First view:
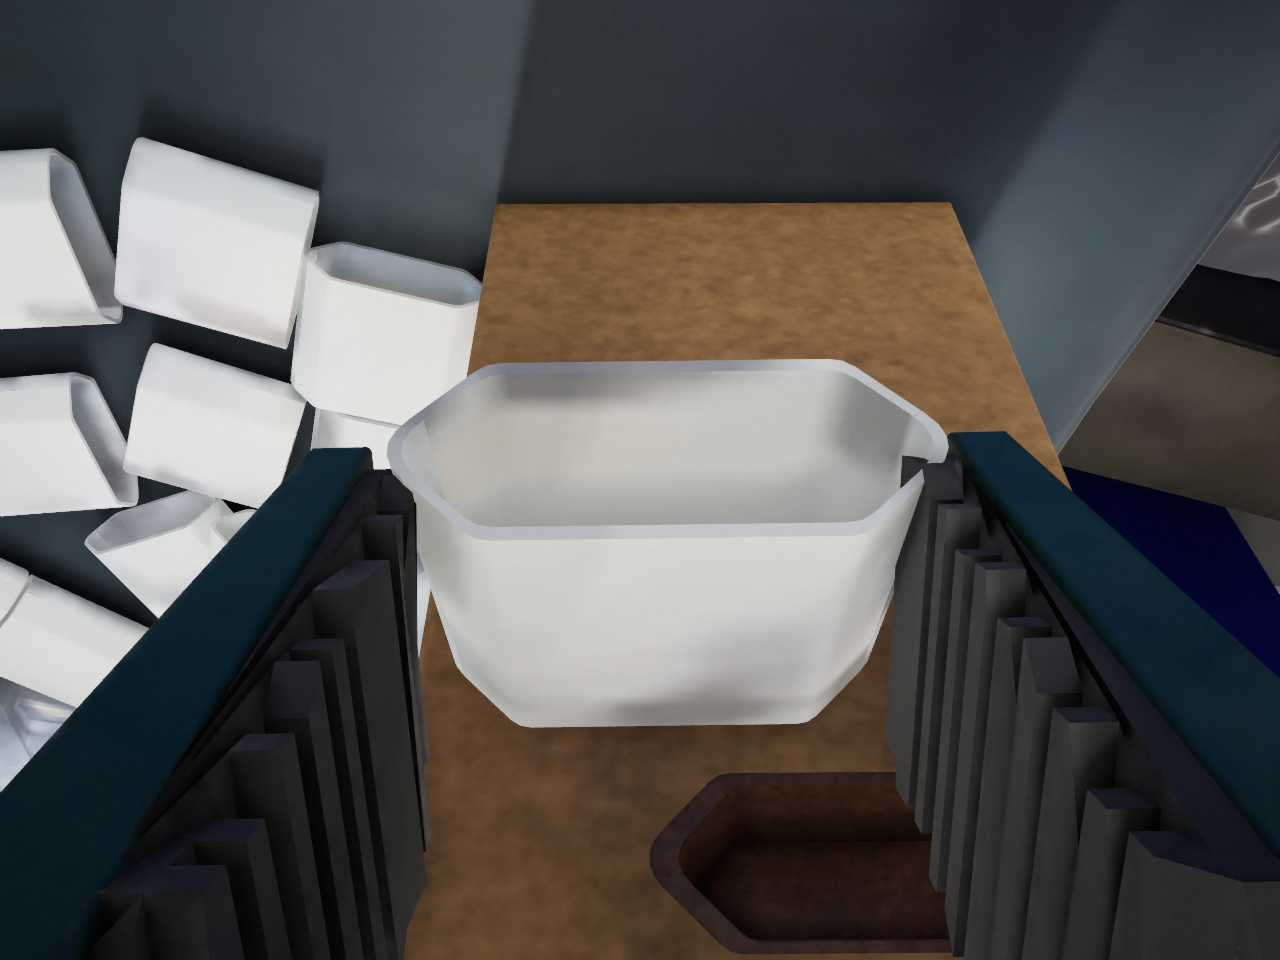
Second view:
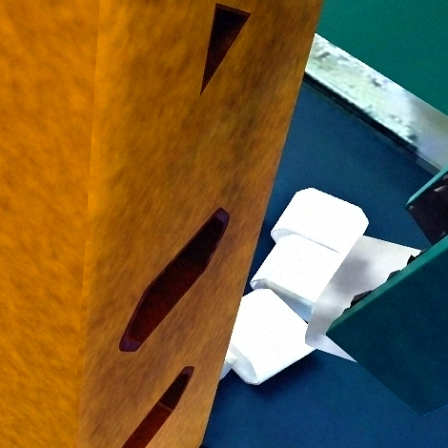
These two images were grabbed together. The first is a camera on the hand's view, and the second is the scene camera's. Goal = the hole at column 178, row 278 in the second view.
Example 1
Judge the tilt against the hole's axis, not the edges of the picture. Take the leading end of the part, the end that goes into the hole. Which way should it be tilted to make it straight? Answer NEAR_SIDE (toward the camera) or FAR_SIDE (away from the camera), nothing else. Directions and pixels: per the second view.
NEAR_SIDE
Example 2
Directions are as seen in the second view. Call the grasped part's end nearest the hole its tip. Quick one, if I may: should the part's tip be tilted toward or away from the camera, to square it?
Toward
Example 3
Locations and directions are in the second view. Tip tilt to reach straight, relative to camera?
10.5° toward the camera.
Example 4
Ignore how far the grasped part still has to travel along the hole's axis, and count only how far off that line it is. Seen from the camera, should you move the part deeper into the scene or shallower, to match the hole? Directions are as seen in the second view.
Shallower
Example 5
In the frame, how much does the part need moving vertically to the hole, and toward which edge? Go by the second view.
13.9 mm, toward the bottom edge
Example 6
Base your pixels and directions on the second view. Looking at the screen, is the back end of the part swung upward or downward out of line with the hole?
upward
